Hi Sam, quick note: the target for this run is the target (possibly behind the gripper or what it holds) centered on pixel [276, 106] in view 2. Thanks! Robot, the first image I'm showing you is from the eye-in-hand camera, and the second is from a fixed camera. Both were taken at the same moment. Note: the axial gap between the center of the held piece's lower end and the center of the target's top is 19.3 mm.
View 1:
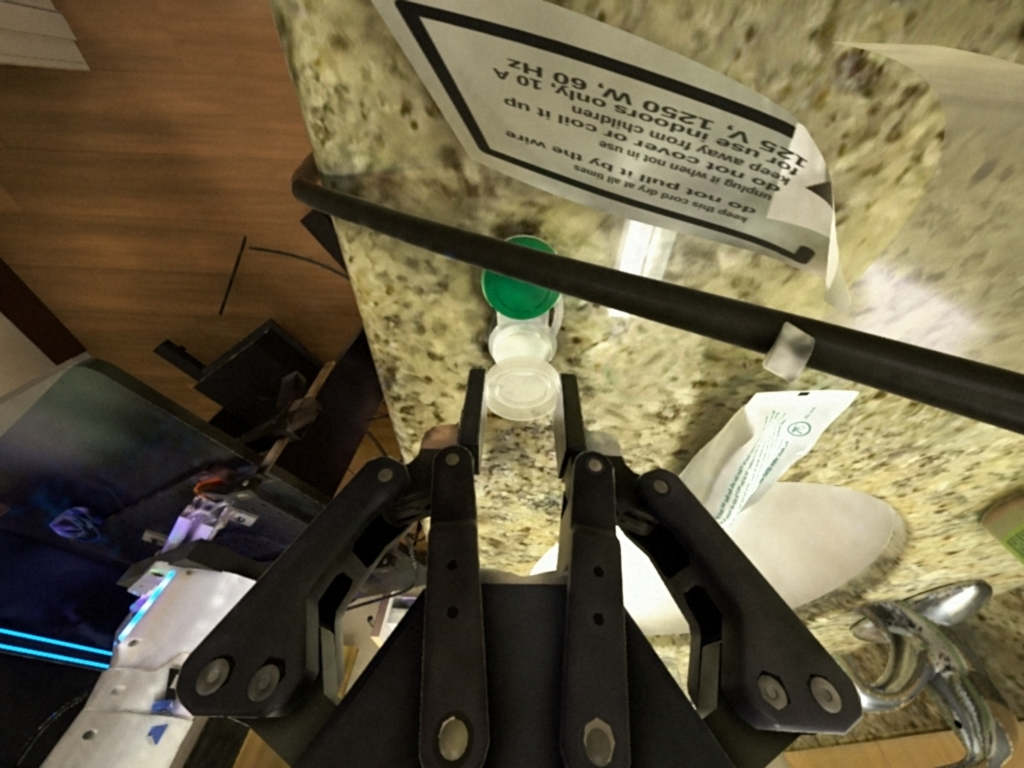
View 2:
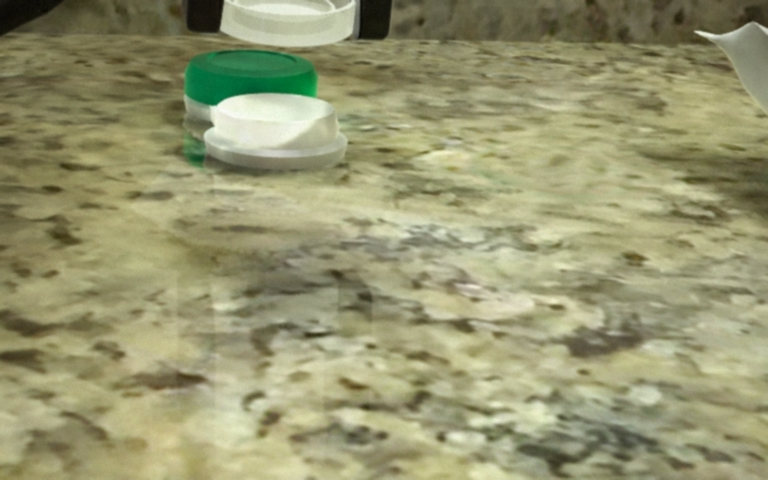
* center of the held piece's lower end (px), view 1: [522, 383]
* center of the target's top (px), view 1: [522, 354]
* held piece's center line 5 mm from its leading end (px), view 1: [522, 392]
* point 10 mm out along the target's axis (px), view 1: [521, 367]
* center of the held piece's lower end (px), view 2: [283, 23]
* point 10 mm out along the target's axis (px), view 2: [278, 63]
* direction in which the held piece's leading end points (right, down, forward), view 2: [-0.09, 0.90, 0.44]
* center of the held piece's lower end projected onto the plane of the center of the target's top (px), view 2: [279, 108]
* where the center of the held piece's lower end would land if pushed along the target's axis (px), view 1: [522, 357]
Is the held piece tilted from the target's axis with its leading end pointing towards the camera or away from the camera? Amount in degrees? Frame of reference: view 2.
away, 6°
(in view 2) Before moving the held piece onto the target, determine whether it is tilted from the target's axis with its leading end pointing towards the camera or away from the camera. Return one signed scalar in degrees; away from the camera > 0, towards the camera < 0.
6
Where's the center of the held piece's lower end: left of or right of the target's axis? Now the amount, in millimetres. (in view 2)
right, 0.7 mm
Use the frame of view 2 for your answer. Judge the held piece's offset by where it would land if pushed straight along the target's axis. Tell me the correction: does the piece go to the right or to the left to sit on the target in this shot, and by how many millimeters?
To the left, 0.7 millimeters
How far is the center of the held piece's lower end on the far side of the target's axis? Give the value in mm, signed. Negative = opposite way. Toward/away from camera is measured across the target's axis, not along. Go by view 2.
-1.6
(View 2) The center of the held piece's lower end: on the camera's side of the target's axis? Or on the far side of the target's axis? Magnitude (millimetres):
camera's side, 1.6 mm
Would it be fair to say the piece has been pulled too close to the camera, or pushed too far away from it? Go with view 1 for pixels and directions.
pushed
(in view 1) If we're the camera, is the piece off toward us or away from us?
away from us
